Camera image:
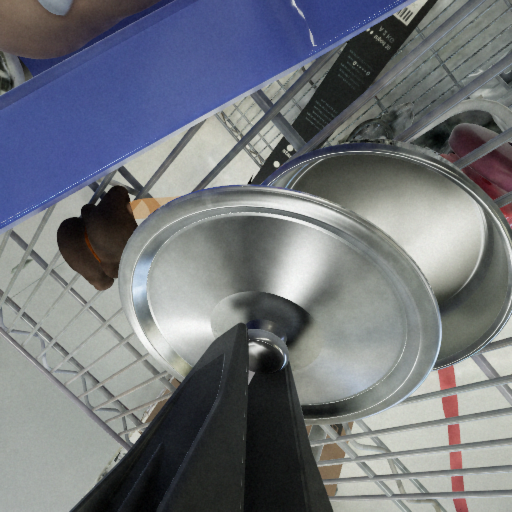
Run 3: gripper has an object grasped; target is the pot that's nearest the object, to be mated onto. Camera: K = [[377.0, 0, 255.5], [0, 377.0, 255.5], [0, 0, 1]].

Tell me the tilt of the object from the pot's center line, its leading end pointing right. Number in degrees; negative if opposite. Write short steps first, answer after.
Leading end at [268, 324]
10 mm back along its center line: [260, 348]
If it were straight, that would be at [255, 346]
The difference has a component of 5.9 px right
At about 3.36 px/mm, that's 5.9 / 3.36 = 1.8 mm
Its tail end leans asin(1.8 / 10) = 10° that way, so its leading end points left
Final answer: -10
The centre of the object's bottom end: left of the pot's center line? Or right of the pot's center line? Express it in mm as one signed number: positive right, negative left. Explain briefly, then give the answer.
Leading end at [268, 324], pot at [357, 279]
Gap along the axis ≈ 34.6 mm
Pushed straight on, it lands at [301, 265]
Its miss has a component of 56.7 px left
Scale that way ≈ 2.69 px/mm
Offset = 56.7 / 2.69 = 21.1 mm
Final answer: -21.1
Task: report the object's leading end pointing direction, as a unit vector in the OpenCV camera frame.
[0.24, -0.58, 0.78]
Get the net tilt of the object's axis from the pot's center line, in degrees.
10
